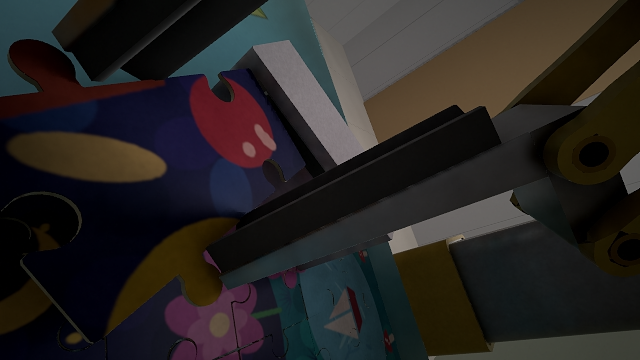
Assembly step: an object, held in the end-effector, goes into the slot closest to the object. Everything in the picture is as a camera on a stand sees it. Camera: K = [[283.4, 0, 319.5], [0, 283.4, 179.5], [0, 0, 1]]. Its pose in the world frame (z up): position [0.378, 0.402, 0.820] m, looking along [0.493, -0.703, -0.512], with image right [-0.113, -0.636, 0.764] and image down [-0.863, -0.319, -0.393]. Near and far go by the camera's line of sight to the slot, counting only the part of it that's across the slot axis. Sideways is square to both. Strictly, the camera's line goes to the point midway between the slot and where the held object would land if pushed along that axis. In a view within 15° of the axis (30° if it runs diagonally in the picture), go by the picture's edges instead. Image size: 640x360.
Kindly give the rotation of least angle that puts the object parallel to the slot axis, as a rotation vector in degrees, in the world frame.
[0, 1, 6]
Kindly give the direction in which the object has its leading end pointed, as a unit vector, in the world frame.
[0.71, -0.70, 0.01]
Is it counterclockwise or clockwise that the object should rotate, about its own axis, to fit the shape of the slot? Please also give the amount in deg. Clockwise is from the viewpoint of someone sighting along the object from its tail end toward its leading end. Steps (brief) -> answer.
Across its leading end, its midline runs from [248, 69] to [304, 165]
Matched to the slot, that would run from [246, 72] to [307, 163]
So it's rolled about 4° clockwise
Answer: Counterclockwise, 4 degrees
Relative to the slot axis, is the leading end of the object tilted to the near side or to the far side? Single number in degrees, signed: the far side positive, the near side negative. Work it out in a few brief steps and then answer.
Leading end at [277, 119]
50 mm back along its center line: [186, 158]
If it were straight, that would be at [199, 172]
The difference has a component of 0.6 px to the far side
At about 2.46 px/mm, that's 0.6 / 2.46 = 0.2 mm
Its tail end leans asin(0.2 / 50) = 0° that way
Answer: 0
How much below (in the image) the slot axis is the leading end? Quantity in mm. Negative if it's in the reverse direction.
-13.5
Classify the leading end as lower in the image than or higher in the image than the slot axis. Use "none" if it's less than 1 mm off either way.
Higher
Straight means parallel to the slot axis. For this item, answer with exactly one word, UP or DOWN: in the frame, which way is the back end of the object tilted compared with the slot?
UP
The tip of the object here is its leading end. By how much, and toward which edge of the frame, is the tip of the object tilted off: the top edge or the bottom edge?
6° toward the bottom edge
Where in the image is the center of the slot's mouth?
[296, 144]
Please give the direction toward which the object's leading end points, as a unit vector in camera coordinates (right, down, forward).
[0.37, -0.40, 0.84]
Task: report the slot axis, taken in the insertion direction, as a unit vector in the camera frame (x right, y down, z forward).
[0.31, -0.47, 0.82]
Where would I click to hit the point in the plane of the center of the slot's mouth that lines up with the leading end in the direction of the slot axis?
[279, 117]
